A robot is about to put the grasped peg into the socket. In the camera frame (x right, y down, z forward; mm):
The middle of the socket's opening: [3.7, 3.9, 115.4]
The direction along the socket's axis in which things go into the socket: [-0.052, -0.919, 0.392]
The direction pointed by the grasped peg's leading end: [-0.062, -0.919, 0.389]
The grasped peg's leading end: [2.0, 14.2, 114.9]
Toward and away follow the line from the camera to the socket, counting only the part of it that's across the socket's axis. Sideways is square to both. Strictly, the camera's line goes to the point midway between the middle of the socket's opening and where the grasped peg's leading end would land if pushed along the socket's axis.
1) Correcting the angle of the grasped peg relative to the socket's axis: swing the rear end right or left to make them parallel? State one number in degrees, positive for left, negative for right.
0.6
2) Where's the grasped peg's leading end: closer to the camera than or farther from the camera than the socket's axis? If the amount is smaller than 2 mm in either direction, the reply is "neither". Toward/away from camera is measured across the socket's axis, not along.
farther
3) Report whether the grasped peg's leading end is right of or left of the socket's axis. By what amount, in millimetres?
left, 2.3 mm
